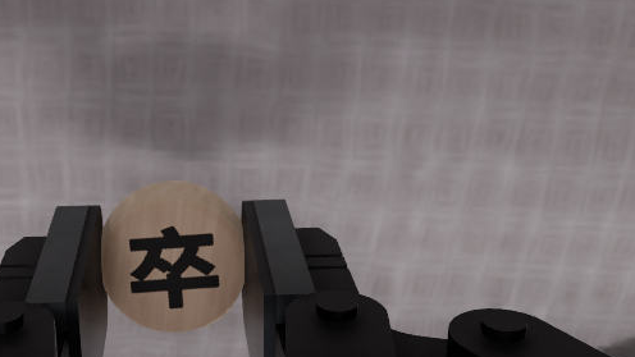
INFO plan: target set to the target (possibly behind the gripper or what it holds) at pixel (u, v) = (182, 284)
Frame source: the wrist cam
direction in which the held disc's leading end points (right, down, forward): [-0.03, -0.31, 0.95]
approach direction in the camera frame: [-0.02, -0.47, 0.88]
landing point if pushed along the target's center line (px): [174, 193]
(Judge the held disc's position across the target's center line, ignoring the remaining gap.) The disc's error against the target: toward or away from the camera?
Toward
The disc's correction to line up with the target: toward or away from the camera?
Away
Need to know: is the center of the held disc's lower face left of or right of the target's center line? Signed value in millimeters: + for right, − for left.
-1.7
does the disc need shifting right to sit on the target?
yes
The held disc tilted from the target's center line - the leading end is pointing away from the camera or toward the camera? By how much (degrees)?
away, 10 degrees
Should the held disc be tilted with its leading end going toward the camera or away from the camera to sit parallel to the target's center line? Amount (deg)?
toward, 10 degrees
